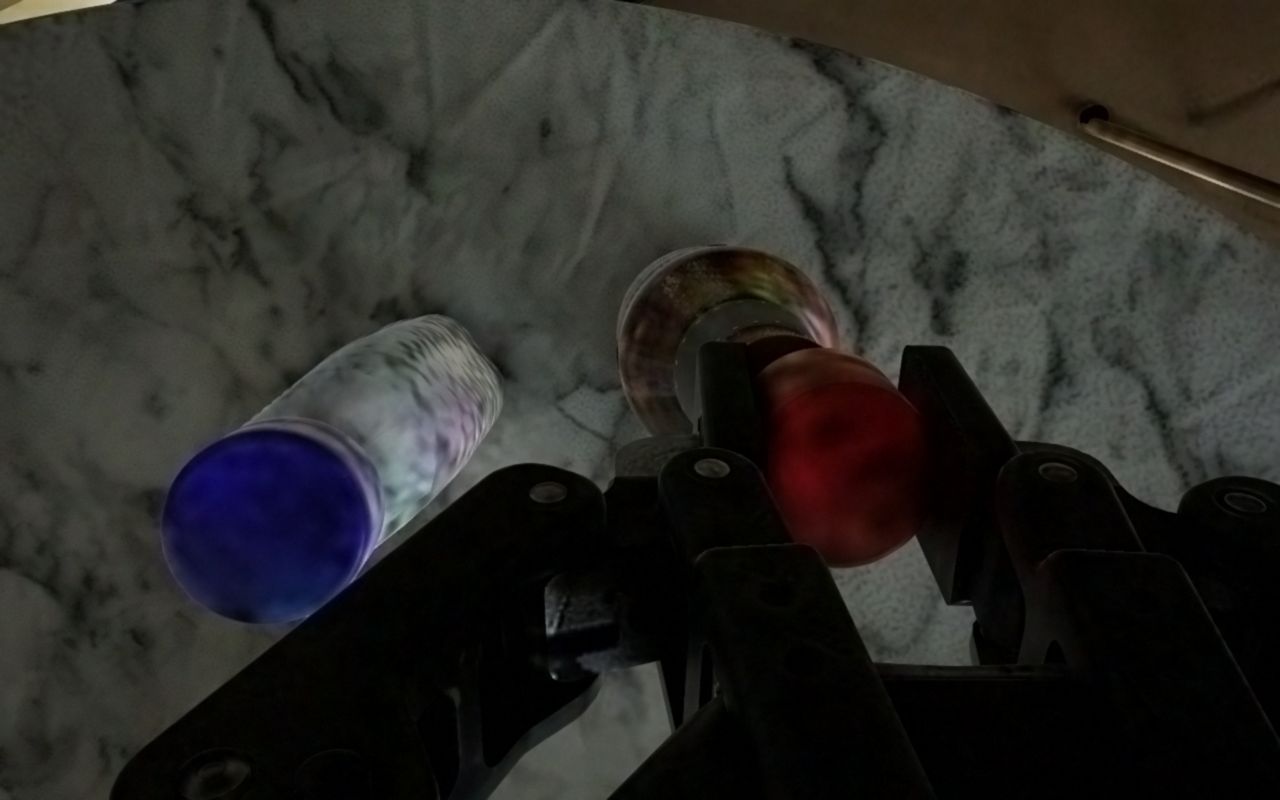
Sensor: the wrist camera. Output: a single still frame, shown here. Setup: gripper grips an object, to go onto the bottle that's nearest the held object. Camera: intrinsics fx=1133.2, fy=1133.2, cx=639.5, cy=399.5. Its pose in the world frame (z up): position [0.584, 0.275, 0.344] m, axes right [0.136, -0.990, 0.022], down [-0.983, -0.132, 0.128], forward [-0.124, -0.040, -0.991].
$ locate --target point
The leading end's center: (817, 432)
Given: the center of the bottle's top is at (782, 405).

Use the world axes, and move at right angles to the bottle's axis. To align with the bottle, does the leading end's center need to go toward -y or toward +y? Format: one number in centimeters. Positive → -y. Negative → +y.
-0.53
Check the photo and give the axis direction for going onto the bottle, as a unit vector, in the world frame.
[0.00, 0.00, -1.00]
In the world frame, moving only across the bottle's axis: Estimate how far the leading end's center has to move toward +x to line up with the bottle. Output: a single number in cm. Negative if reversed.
0.30
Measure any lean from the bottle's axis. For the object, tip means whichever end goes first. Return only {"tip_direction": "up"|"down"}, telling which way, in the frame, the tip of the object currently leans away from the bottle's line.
{"tip_direction": "up"}
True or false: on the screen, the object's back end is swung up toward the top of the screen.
False
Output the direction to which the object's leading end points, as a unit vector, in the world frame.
[0.10, 0.02, -0.99]
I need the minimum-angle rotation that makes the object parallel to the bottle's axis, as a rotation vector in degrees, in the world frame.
[-1, 6, 0]
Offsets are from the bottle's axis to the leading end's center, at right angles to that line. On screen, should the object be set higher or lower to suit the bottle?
higher
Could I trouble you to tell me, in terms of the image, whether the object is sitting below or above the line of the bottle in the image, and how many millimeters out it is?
Below, 3.7 mm
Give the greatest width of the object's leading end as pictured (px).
175 px
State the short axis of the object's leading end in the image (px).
164 px
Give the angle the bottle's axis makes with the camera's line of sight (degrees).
11°
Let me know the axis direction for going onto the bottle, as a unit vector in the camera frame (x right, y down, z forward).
[-0.02, -0.13, 0.99]
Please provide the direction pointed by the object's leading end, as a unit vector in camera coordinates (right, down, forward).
[-0.03, -0.23, 0.97]
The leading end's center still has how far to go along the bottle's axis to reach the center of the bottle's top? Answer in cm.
Unclear when looking along the axis: roughly 0.00 to 0.80 cm. A side view would help.
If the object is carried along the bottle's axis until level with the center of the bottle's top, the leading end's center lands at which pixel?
(814, 429)
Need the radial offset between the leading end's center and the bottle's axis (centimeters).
0.61 cm
